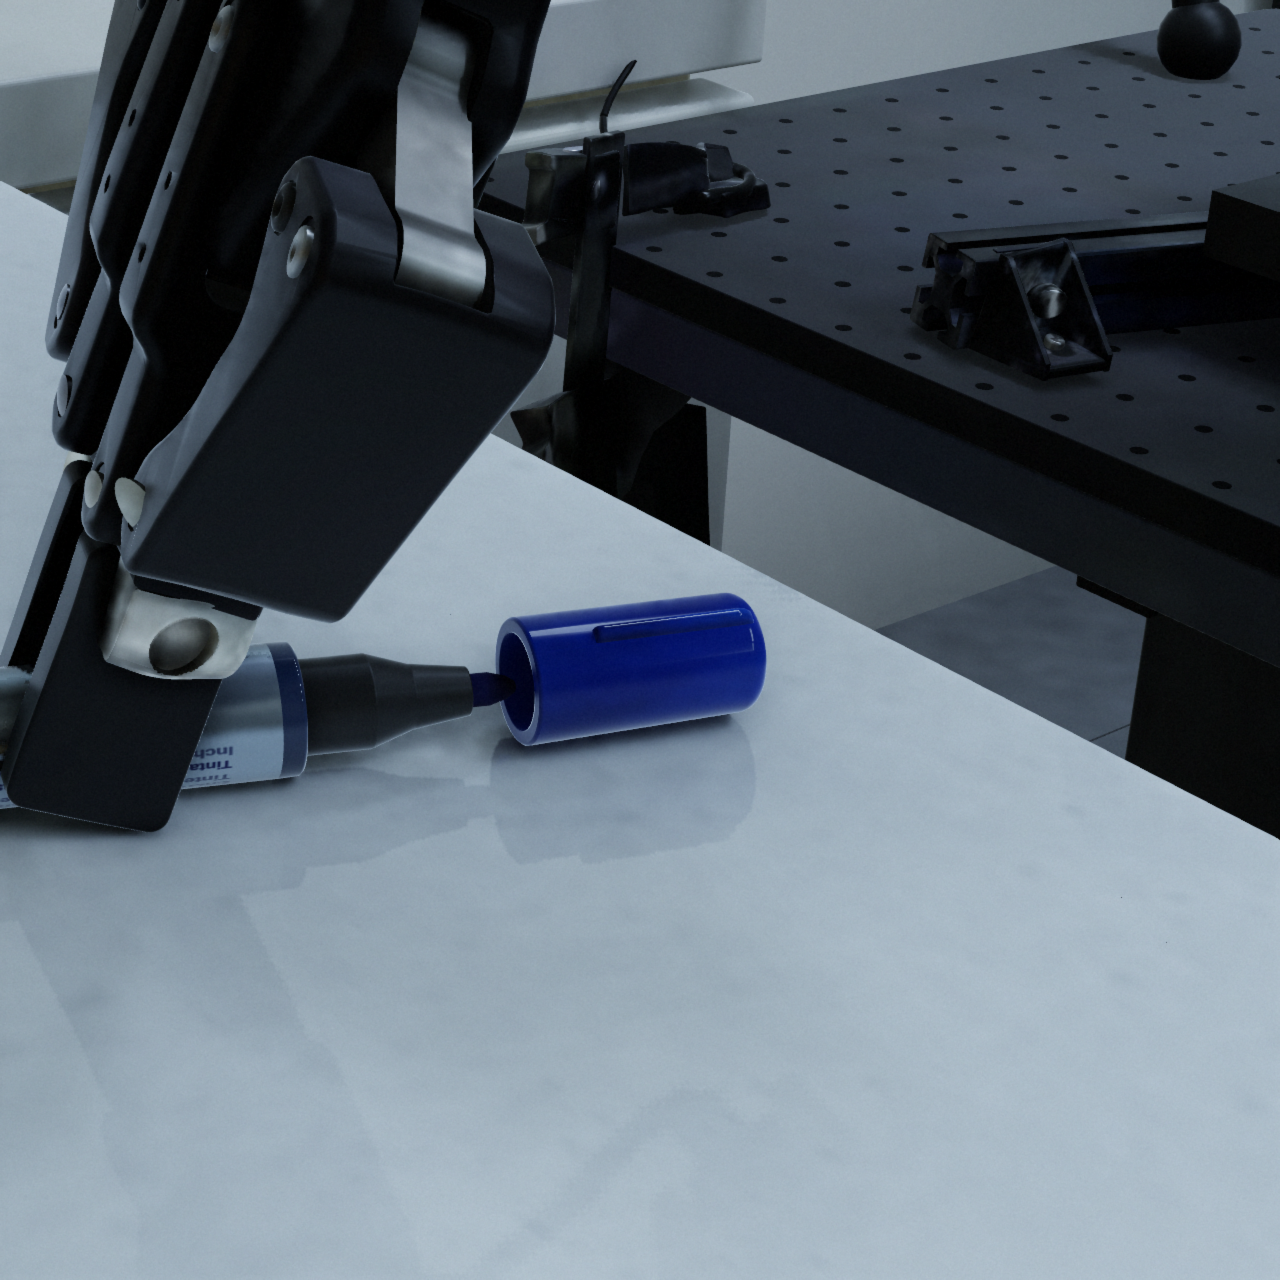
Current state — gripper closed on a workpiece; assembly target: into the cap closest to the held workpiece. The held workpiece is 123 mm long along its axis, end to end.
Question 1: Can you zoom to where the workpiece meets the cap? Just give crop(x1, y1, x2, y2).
crop(350, 540, 620, 810)
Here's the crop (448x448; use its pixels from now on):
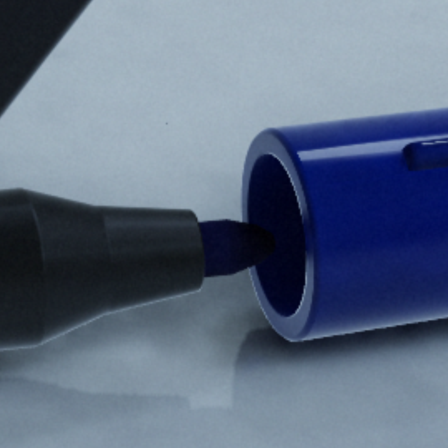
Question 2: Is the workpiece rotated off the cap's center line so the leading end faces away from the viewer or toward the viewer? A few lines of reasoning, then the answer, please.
If it were straight, the workpiece would be seen about 71° from end-on
It's seen about 75° from end-on
Its tail end leans 75 - 71 = 4° away from the viewer, so its leading end points toward the viewer
=> Toward
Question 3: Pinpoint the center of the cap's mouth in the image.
(276, 235)
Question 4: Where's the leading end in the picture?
(275, 242)
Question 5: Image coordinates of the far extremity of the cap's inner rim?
(250, 238)
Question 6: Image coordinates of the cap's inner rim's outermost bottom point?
(288, 317)
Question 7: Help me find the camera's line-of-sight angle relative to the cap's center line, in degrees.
71
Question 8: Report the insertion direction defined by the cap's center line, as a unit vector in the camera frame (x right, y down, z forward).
[0.92, -0.12, 0.37]
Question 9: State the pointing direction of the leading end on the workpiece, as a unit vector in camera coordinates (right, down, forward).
[0.95, -0.09, 0.31]
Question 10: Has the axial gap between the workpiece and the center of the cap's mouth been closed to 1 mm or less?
Yes
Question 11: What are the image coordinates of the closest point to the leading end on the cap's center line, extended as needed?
(275, 235)
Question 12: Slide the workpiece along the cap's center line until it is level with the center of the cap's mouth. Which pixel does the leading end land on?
(276, 242)
